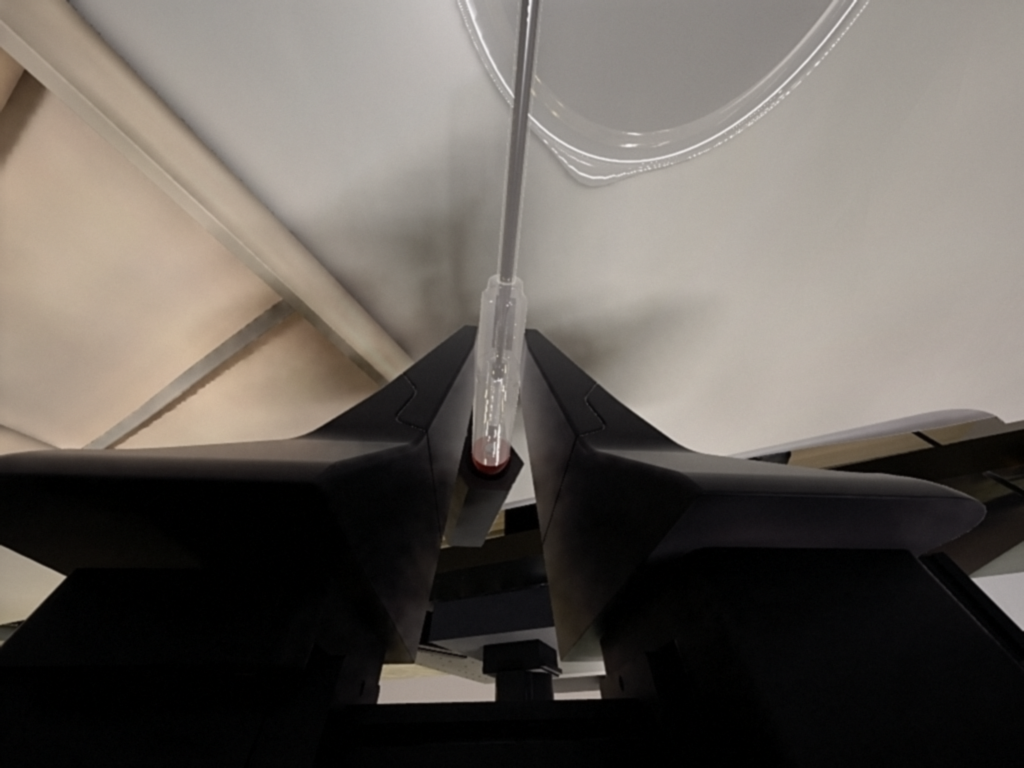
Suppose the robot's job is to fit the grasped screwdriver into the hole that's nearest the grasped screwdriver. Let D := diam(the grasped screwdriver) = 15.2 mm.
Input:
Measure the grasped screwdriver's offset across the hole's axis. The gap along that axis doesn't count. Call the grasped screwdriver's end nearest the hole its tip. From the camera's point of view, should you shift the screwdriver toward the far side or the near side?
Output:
The far side

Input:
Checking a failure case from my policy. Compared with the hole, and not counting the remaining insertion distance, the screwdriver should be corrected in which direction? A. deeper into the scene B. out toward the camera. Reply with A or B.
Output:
A

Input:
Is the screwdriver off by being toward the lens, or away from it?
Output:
Toward the lens, 3 mm.

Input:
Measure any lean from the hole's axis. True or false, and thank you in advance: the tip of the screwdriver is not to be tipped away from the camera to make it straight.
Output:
True

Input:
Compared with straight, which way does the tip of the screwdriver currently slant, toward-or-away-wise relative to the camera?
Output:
Away from the camera

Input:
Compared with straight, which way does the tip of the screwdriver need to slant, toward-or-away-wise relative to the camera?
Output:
Toward the camera

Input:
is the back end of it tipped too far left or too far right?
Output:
left

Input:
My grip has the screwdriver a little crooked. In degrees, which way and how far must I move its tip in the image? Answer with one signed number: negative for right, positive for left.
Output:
9.7°

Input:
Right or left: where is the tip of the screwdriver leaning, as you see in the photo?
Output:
right

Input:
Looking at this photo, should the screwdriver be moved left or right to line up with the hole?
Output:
It should be moved left.

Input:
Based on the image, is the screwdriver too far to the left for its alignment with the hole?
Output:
No

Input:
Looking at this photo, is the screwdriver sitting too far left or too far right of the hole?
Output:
It's sitting too far right.
